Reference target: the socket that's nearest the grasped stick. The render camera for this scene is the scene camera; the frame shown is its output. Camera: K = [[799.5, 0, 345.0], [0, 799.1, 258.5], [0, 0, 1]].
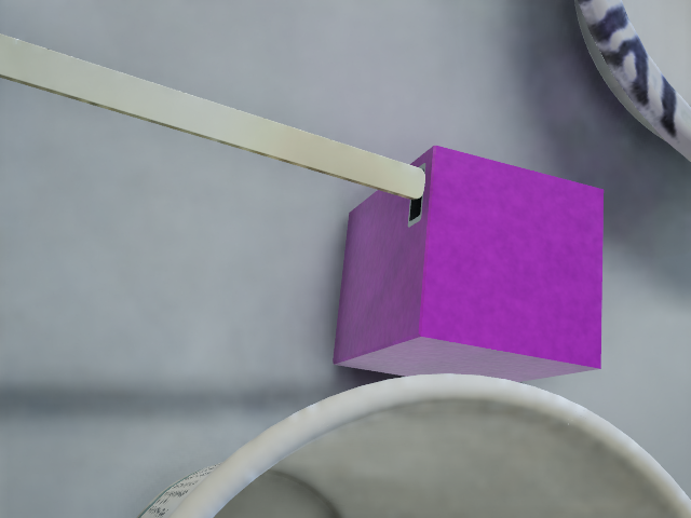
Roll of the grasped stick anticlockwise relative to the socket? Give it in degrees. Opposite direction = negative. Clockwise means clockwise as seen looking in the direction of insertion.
-5
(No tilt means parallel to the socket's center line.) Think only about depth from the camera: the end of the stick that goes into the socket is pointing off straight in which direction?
Away from the camera
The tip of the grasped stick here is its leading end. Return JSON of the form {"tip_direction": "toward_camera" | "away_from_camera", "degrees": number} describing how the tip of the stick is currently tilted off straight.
{"tip_direction": "away_from_camera", "degrees": 8}
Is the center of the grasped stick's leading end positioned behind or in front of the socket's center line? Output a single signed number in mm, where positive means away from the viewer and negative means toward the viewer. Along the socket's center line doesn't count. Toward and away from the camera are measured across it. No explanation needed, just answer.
-9.7
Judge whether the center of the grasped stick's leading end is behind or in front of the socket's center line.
in front
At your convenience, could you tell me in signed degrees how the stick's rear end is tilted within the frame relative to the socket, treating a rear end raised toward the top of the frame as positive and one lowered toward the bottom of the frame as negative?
+3°
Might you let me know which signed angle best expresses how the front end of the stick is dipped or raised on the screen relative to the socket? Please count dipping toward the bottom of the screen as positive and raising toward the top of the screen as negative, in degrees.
+3°
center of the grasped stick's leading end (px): [423, 186]
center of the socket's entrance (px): [416, 195]
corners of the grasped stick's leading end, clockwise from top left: [423, 171], [427, 170], [423, 200], [419, 201]
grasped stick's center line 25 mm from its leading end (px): [315, 152]
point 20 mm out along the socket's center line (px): [330, 174]
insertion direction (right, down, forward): [0.93, 0.19, 0.31]
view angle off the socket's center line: 68°
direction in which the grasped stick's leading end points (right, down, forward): [0.87, 0.22, 0.44]
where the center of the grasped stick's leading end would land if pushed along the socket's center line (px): [436, 189]
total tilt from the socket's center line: 9°
